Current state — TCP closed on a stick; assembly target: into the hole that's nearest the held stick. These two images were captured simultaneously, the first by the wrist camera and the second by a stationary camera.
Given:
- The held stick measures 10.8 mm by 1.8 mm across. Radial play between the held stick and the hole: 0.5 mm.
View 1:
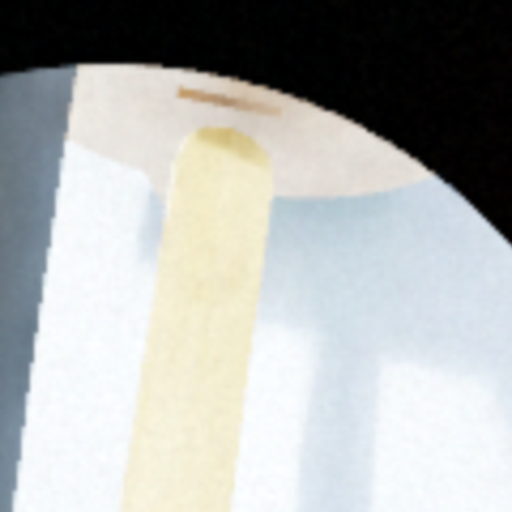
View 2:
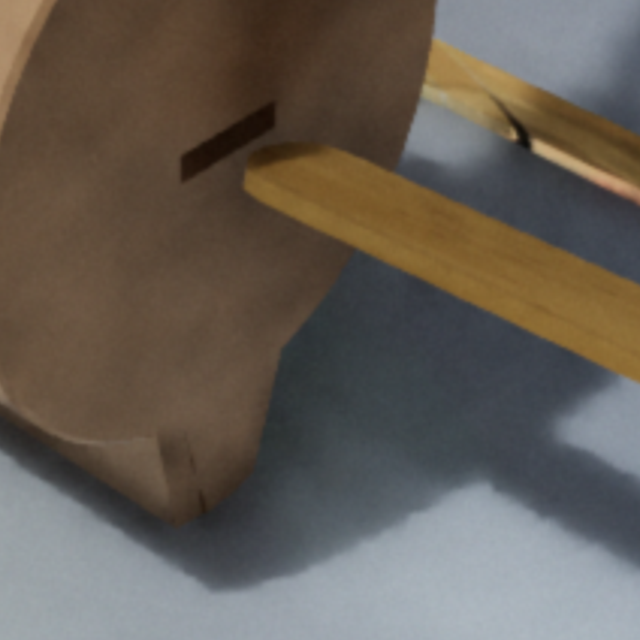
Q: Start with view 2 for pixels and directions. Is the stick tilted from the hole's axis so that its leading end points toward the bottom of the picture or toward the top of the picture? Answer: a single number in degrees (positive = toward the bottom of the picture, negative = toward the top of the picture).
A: 2

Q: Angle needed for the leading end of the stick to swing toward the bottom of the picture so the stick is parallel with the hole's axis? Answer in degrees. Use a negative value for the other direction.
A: -2

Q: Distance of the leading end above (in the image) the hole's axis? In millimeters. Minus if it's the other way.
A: 0

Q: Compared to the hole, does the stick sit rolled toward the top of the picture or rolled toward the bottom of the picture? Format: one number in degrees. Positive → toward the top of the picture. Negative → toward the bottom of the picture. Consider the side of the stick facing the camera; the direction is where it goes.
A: 13

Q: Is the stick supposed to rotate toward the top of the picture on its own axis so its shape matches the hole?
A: no
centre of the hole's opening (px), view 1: [230, 102]
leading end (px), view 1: [229, 131]
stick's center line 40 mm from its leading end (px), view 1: [176, 505]
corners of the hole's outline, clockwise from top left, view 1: [178, 86], [284, 107], [280, 118], [176, 97]
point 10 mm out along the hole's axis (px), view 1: [216, 187]
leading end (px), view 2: [261, 156]
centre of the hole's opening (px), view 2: [228, 141]
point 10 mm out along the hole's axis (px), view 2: [321, 190]
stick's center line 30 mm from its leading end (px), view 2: [567, 299]
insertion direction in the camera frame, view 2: [-0.75, -0.49, 0.43]
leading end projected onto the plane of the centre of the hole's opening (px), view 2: [232, 140]
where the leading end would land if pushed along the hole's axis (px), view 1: [233, 103]
